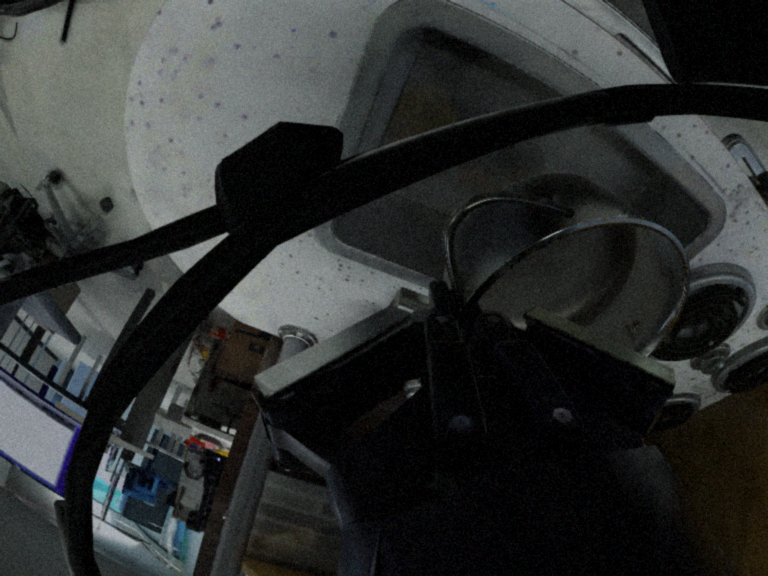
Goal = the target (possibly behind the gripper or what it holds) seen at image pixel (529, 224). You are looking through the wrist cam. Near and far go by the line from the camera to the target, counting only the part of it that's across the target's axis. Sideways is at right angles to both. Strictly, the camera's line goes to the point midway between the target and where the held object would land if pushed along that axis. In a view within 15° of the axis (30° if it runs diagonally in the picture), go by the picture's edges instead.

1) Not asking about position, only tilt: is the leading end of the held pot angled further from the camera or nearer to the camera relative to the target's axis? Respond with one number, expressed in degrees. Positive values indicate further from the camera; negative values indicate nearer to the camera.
5.4
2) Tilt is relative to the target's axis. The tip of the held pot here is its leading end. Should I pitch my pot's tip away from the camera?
No.
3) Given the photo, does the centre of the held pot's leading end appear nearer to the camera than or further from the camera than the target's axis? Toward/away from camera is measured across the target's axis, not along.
further
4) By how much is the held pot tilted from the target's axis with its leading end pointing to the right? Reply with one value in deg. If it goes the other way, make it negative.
-14.5
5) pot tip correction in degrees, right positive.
14.5
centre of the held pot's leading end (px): (539, 260)
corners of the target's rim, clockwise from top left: (407, 16), (715, 222), (574, 335), (326, 238)
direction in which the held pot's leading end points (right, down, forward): [-0.01, -0.65, 0.76]
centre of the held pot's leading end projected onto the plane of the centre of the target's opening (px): (534, 232)
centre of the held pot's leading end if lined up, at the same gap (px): (533, 251)
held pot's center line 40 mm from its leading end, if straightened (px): (546, 316)
